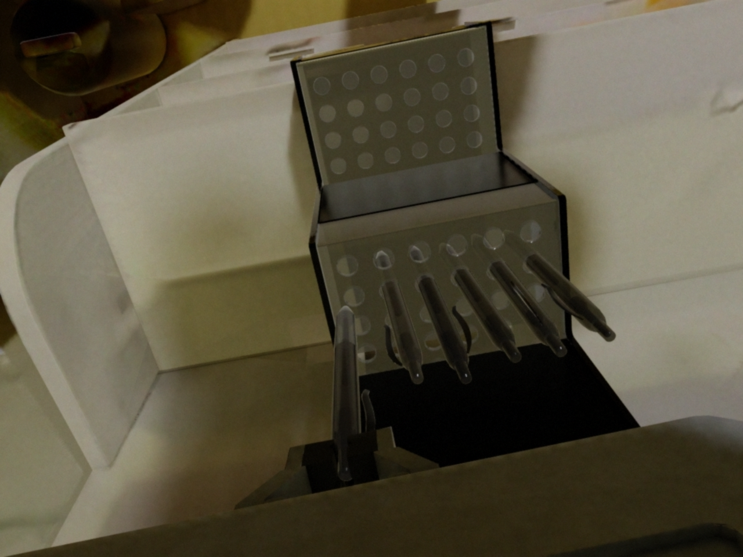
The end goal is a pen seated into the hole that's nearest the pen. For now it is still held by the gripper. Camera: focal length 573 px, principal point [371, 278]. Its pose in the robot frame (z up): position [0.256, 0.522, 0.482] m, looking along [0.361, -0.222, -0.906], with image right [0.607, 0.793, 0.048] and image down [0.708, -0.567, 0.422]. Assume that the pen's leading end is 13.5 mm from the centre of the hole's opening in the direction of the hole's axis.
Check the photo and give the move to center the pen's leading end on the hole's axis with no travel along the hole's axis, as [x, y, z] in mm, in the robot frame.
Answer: [3.2, 3.7, 0.0]
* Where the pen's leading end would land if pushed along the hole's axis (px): [345, 297]
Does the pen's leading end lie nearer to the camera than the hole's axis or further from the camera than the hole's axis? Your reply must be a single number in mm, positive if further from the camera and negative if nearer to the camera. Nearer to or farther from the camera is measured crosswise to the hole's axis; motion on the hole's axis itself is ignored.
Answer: -0.4
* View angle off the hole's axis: 27°
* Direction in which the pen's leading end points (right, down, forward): [-0.04, -0.31, 0.95]
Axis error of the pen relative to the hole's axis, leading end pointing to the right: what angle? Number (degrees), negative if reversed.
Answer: 0
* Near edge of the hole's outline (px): [353, 288]
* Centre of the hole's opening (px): [354, 297]
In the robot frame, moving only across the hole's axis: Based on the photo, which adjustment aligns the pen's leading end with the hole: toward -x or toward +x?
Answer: +x
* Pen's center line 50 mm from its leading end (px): [345, 347]
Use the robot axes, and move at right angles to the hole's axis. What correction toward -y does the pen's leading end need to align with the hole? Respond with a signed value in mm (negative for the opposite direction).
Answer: -3.7
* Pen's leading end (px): [345, 308]
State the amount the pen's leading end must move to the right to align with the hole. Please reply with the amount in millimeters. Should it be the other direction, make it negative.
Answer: 4.9
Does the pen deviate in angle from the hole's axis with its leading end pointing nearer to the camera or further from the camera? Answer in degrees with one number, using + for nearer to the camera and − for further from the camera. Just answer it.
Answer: -7
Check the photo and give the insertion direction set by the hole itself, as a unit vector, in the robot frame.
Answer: [0.00, 0.00, -1.00]
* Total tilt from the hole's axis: 7°
